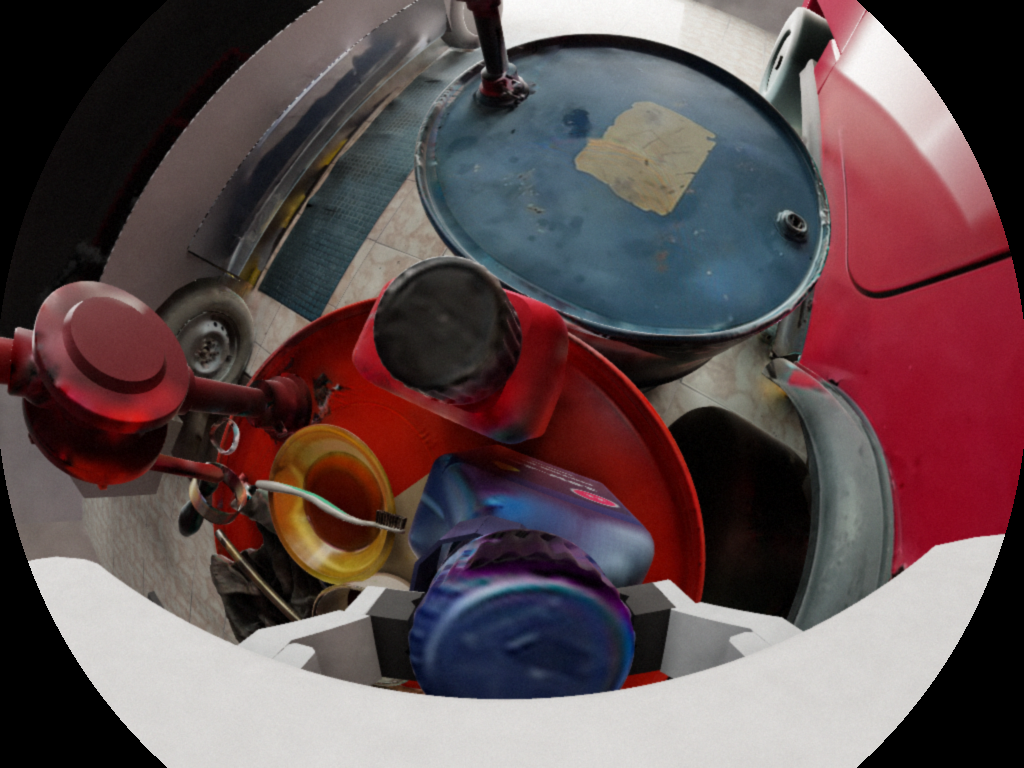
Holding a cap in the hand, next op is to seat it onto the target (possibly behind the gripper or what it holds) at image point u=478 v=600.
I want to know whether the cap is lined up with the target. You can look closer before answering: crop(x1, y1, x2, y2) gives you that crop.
crop(320, 330, 750, 760)
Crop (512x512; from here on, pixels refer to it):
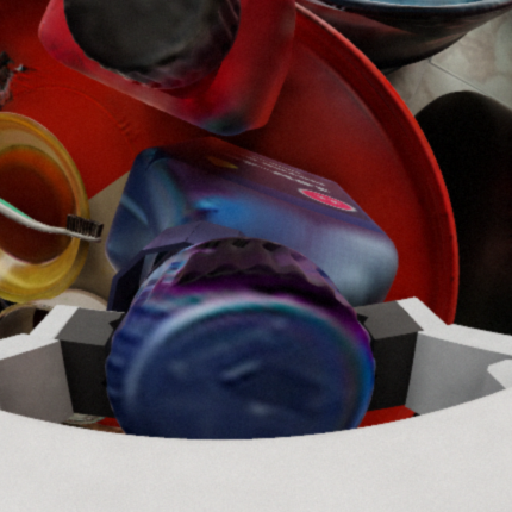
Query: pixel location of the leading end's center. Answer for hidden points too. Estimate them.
(237, 340)
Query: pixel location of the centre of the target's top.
(188, 322)
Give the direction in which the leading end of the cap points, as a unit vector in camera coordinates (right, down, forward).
[0.00, 0.28, 0.96]
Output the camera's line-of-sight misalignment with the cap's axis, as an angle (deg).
22°
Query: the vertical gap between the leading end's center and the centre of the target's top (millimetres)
9 mm
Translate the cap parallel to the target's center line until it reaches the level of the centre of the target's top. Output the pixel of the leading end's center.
(241, 324)
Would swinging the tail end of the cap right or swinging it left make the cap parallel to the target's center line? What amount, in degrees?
Left, 4°
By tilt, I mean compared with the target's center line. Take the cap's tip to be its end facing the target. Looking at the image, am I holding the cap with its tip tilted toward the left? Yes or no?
Yes
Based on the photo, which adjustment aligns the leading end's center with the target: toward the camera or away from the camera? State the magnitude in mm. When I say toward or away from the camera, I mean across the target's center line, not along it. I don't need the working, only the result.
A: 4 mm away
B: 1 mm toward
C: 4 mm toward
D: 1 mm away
A
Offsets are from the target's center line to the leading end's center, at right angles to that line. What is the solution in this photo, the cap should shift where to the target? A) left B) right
A
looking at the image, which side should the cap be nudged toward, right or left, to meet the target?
left
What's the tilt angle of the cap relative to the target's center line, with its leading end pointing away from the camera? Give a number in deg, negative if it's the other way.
10
